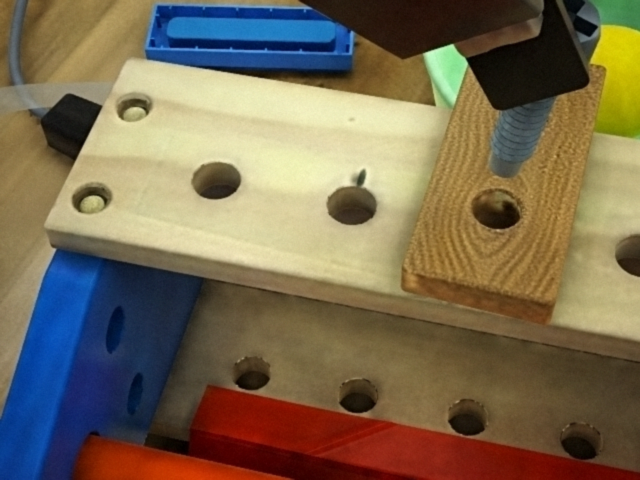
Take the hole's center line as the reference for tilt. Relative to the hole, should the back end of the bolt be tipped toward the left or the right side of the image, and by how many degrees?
Toward the left side, 8 degrees
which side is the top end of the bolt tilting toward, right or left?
right
